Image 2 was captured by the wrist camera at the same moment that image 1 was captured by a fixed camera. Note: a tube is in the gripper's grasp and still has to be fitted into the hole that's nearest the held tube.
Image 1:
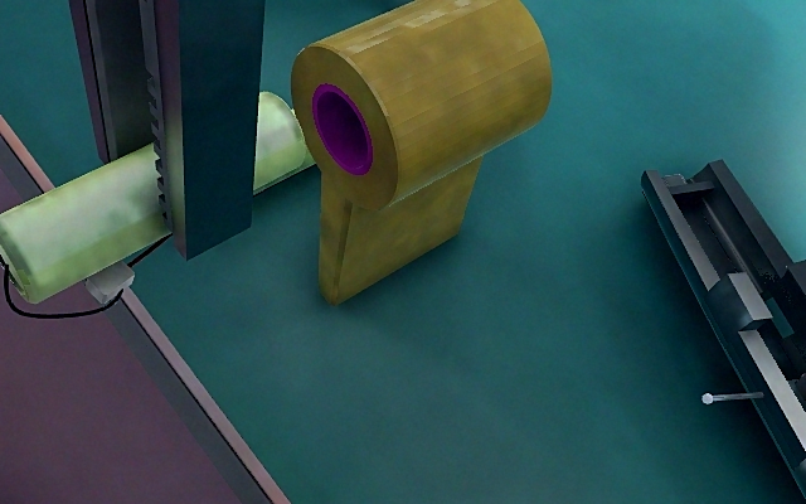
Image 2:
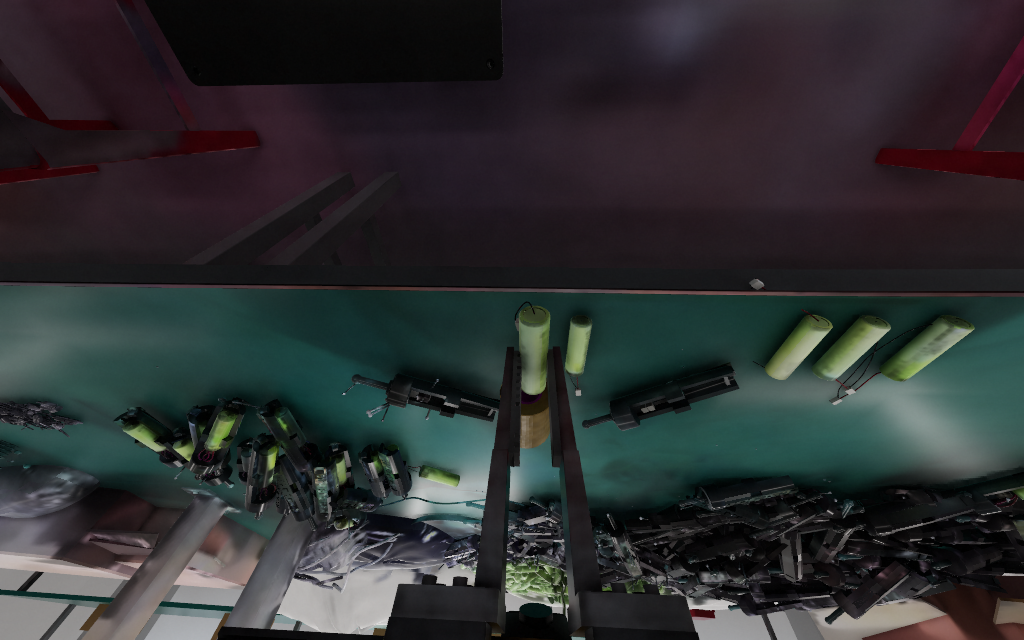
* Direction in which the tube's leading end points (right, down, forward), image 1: [0.76, -0.46, 0.45]
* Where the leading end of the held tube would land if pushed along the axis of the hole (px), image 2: [532, 396]
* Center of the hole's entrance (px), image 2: [527, 391]
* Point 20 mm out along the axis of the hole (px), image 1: [250, 174]
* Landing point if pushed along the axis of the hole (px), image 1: [332, 105]
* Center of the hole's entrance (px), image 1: [341, 130]
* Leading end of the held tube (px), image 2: [532, 385]
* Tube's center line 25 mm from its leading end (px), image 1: [161, 188]
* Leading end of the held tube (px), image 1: [285, 127]
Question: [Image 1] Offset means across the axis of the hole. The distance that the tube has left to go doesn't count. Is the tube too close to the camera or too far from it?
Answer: Too close
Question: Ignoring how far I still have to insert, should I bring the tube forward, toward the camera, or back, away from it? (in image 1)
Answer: I should bring it back.
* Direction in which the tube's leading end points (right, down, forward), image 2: [0.03, 0.77, 0.63]
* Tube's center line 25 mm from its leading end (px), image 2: [533, 354]
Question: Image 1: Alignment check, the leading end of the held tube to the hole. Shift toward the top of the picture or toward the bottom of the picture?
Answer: Down
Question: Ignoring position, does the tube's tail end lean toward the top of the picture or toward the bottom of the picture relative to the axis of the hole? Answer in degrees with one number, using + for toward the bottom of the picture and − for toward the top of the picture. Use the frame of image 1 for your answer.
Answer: 1.3
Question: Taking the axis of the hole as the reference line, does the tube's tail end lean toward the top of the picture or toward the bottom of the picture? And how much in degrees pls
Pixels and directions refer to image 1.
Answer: 1.3° down
